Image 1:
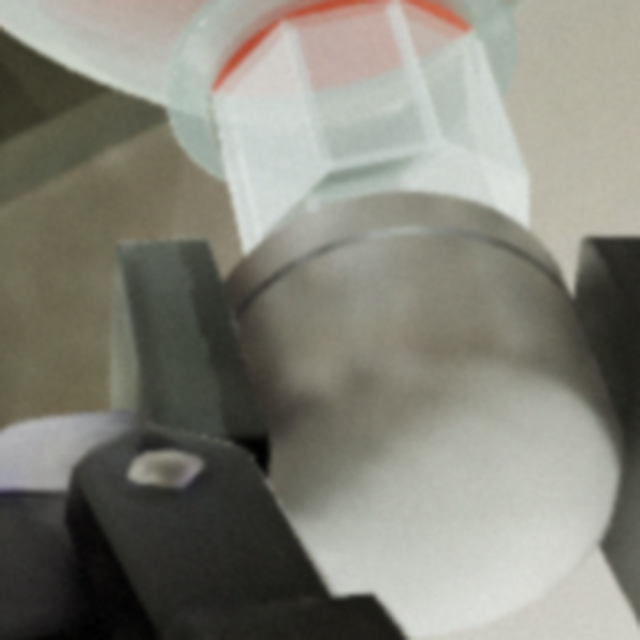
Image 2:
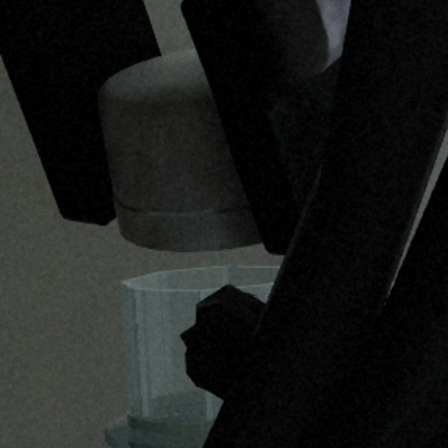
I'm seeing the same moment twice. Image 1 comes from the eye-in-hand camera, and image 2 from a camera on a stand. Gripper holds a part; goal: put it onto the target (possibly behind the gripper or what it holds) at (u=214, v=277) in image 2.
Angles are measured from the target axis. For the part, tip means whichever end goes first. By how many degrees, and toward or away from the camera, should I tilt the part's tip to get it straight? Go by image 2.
12 degrees, toward the camera.

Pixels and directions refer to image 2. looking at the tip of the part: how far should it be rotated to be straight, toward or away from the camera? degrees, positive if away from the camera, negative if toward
-12°

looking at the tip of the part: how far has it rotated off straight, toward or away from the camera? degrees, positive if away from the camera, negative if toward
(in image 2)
+12°

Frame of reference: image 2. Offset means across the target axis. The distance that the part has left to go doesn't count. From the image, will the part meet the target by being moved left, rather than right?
Yes

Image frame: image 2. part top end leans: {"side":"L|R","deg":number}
{"side":"L","deg":6}
